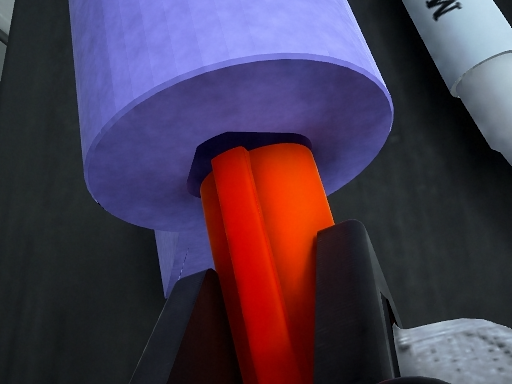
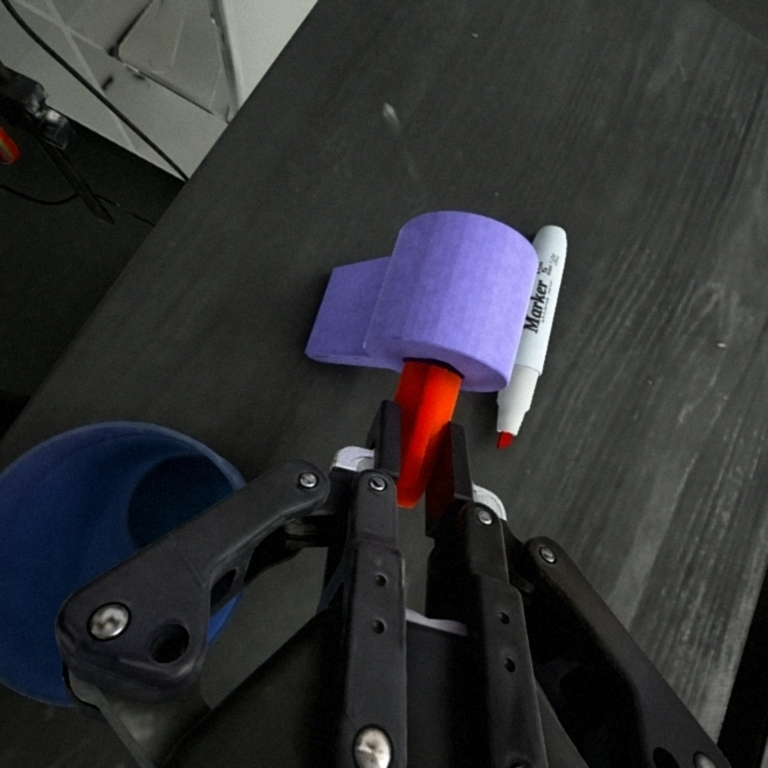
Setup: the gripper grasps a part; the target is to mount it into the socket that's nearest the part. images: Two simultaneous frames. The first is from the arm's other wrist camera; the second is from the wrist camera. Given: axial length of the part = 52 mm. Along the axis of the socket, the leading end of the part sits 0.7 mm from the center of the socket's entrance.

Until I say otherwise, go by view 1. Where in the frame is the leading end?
(252, 172)
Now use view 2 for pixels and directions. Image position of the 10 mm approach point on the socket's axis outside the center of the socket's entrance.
(426, 392)
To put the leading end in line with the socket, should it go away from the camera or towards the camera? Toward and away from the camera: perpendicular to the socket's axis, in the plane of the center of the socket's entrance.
Towards
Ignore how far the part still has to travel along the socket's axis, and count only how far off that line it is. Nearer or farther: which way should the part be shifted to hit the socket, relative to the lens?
Nearer
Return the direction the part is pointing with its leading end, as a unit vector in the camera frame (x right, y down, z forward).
[0.29, -0.93, 0.22]
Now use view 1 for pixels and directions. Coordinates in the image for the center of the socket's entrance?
(245, 166)
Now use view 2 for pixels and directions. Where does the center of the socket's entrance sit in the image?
(433, 367)
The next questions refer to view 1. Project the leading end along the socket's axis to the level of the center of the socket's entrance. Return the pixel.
(252, 169)
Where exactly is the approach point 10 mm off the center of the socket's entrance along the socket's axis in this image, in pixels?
(258, 215)
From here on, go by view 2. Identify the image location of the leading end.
(433, 370)
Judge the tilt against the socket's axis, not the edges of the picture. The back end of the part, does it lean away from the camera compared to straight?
No
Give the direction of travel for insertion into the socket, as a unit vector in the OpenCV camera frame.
[0.29, -0.94, 0.18]
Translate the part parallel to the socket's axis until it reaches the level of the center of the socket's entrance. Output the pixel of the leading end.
(433, 369)
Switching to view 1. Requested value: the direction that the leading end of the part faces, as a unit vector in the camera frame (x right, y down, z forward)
[-0.21, -0.86, 0.47]
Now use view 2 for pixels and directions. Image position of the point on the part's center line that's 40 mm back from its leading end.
(404, 472)
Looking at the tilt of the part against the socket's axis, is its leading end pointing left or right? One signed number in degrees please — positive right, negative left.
0.0
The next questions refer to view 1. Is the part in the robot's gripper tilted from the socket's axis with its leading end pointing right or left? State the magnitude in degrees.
Right, 0.9°
